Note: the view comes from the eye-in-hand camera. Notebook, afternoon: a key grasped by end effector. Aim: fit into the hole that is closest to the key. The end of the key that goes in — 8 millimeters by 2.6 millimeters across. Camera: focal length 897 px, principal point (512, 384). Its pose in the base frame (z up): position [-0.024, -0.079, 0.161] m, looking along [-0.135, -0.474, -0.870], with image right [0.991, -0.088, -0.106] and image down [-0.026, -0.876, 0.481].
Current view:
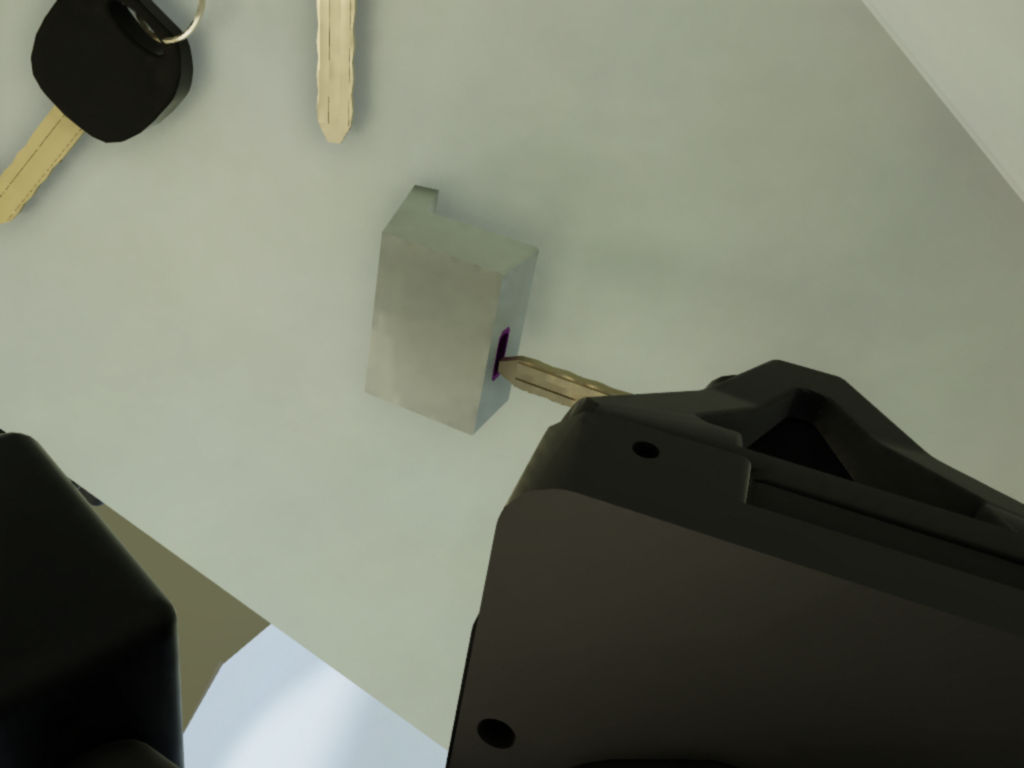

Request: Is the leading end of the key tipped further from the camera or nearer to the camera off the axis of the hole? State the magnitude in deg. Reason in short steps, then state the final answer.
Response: If it were straight, the key would be seen about 73° from end-on
It's seen about 77° from end-on
Its back end leans 77 - 73 = 4° further from the camera, so its leading end points nearer to the camera
So: nearer, 4 degrees

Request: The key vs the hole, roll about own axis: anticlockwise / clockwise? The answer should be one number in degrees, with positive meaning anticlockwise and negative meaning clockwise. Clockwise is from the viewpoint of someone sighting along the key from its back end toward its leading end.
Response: 12

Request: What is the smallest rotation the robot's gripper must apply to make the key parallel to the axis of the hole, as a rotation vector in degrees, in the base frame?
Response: [-2, -4, 2]

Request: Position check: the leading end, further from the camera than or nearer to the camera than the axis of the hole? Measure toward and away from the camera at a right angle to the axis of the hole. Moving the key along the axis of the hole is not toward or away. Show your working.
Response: Leading end at (499, 364), hole at (500, 354)
Gap along the axis ≈ 1.2 mm
Pushed straight in, it lands at (494, 362)
Its miss has a component of 2.8 px nearer to the camera
Scale that way ≈ 1.44 px/mm
Offset = 2.8 / 1.44 = 1.9 mm
So: nearer

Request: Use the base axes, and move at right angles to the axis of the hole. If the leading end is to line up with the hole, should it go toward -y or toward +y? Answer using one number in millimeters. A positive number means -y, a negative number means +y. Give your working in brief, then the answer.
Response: Move toward the bottom of the picture ≈ -2.1 mm, along [-0.37, -0.80, 0.47]
Move further from the camera ≈ 1.9 mm, along [0.13, -0.55, -0.83]
y: -2.1 × -0.8 + 1.9 × -0.55 = 0.6 mm
So: -0.6

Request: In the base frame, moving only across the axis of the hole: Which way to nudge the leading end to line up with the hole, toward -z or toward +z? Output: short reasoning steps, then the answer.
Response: Move toward the bottom of the picture ≈ -2.1 mm, along [-0.37, -0.80, 0.47]
Move further from the camera ≈ 1.9 mm, along [0.13, -0.55, -0.83]
z: -2.1 × 0.47 + 1.9 × -0.83 = -2.6 mm
So: -z

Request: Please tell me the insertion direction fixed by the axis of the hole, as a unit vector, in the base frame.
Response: [-0.92, 0.25, -0.31]

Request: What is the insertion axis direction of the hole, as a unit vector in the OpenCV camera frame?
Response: [-0.90, -0.34, 0.28]

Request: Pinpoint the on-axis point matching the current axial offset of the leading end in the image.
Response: (506, 356)
